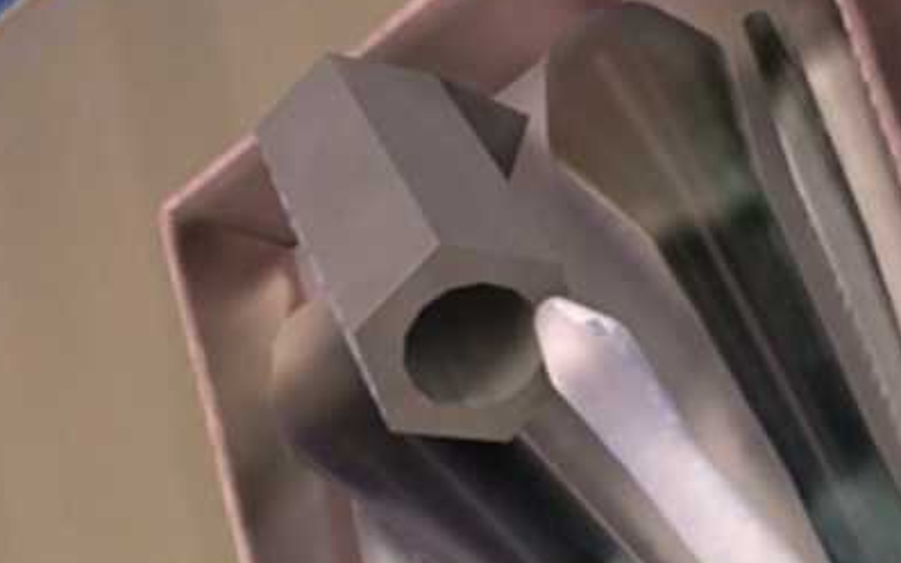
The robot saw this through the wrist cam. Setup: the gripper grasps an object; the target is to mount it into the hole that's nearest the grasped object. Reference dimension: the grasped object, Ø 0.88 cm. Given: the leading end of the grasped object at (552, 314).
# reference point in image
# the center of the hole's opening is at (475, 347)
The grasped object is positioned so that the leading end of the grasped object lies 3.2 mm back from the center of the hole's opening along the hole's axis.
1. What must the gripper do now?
Swing the object's tail end 4° to the left and 9° nearer to the camera, pivoting on its leading end. Shift the object 8.2 mm to the left. Then guide it straight in.
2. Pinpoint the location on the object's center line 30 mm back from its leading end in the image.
(700, 498)
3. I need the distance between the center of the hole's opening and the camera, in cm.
18.5 cm
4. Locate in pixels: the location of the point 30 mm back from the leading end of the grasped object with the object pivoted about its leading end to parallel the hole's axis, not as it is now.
(659, 478)
